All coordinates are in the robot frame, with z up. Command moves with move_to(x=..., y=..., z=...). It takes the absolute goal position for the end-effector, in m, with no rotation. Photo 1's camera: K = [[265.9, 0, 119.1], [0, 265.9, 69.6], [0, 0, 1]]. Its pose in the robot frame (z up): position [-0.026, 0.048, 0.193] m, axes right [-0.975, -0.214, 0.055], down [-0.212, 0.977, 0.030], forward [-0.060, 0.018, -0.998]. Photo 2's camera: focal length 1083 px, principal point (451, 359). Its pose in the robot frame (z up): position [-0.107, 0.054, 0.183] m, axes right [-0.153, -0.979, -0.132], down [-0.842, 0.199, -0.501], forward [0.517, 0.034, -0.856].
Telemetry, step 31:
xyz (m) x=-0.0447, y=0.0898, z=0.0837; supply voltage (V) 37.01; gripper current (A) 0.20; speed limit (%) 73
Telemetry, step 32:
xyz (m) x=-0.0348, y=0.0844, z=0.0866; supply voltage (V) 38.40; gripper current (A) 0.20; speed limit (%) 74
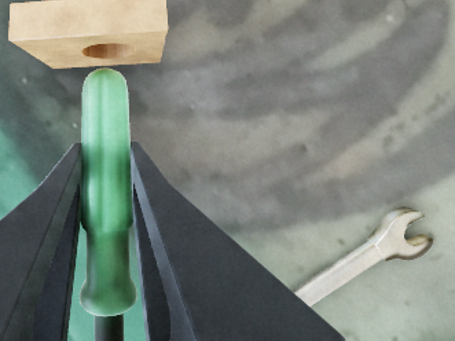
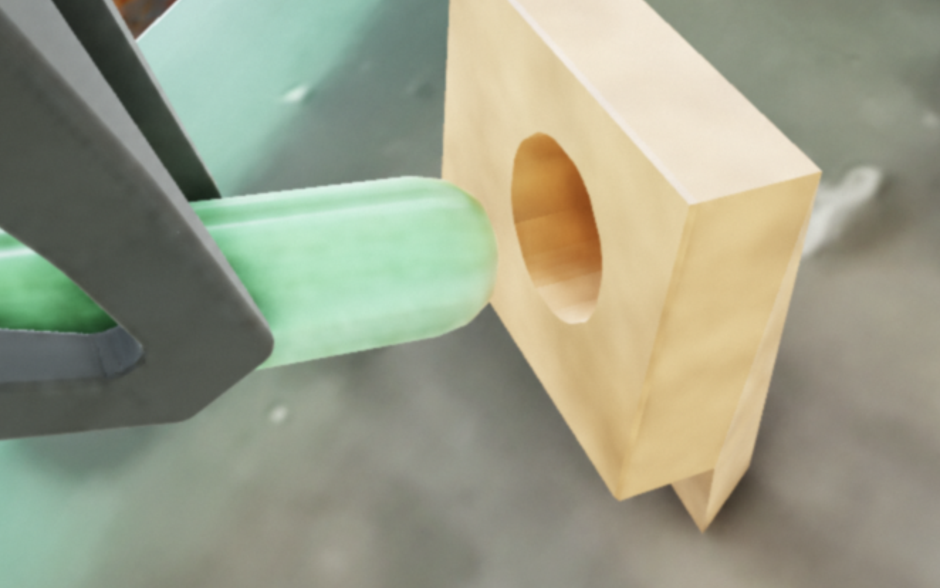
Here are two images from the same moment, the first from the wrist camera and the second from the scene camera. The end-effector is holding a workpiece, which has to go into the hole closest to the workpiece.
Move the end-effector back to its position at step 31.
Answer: move_to(x=-0.0447, y=0.0898, z=0.0837)
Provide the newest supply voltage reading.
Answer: 38.40 V
